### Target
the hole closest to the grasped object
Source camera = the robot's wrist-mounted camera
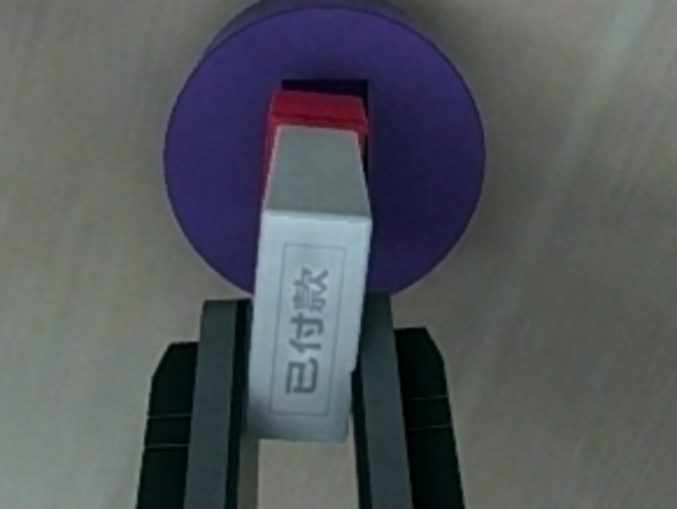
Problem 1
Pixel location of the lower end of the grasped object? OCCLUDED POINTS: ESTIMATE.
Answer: (310, 178)
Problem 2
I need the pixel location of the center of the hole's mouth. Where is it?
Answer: (326, 165)
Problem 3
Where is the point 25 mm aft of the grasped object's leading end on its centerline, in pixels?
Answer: (308, 221)
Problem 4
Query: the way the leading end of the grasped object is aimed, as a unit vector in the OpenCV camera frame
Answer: [-0.06, -0.22, 0.97]
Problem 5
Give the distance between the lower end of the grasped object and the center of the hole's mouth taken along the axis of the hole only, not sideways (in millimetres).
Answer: 14
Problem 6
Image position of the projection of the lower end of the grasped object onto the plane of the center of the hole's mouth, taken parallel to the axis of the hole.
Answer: (309, 158)
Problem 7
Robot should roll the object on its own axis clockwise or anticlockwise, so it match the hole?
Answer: anticlockwise
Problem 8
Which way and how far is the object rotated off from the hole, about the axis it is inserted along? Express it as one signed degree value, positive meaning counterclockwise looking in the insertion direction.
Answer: -6°
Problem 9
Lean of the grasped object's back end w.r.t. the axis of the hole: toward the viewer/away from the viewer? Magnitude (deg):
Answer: 1 deg toward
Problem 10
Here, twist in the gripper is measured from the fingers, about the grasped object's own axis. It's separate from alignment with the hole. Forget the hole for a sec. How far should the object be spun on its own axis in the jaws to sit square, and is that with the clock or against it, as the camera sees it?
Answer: 8 degrees against the clock
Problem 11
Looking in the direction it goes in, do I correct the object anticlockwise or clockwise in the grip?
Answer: anticlockwise
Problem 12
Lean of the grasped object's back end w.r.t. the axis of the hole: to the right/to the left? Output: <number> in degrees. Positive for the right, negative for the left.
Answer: -1
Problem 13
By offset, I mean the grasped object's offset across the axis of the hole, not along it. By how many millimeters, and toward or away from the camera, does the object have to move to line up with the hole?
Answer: 2 mm away from the camera.
